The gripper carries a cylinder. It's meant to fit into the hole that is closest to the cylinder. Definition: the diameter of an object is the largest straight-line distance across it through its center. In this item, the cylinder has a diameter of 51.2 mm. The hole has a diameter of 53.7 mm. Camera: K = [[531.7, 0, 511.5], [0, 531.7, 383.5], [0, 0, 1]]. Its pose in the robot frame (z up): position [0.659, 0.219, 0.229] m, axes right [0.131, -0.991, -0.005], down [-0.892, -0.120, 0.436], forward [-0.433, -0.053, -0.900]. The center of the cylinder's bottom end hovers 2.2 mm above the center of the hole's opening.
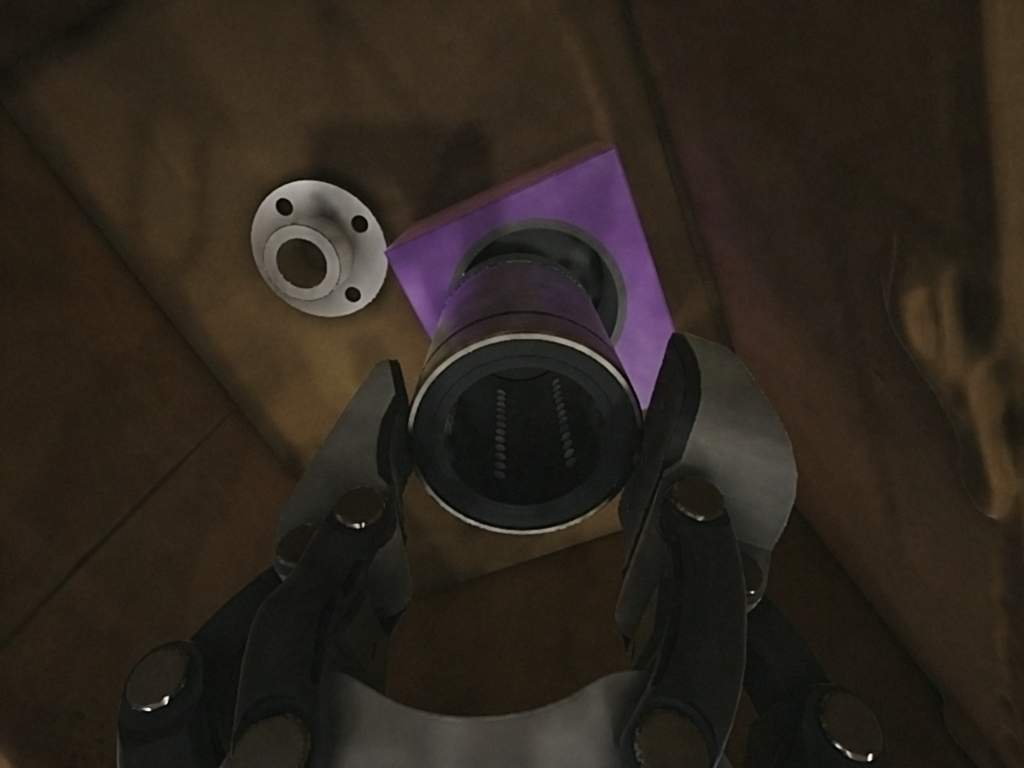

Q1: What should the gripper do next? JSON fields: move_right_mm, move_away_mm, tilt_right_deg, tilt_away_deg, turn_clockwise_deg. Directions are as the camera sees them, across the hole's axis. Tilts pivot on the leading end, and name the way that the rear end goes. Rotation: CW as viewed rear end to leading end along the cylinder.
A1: {"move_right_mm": 6.5, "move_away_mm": -5.3, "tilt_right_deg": -1, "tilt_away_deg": 0, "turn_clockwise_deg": 0}

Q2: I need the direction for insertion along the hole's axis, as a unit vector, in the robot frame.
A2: [0.00, 0.00, -1.00]

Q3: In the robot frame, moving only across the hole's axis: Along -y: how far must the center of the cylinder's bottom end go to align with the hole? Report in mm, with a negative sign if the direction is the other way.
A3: 5

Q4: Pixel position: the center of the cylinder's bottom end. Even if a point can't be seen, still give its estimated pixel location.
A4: [518, 330]

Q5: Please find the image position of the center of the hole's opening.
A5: [536, 311]

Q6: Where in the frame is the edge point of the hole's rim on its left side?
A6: [456, 316]

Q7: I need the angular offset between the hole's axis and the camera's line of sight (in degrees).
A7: 18°

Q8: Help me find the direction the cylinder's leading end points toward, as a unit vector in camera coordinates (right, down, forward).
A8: [-0.01, -0.44, 0.90]

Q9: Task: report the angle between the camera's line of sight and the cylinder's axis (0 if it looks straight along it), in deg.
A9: 20°

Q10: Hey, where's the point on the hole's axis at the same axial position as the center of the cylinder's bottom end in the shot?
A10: [537, 313]

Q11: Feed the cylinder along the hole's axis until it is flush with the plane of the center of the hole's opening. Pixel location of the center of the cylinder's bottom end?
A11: [518, 327]
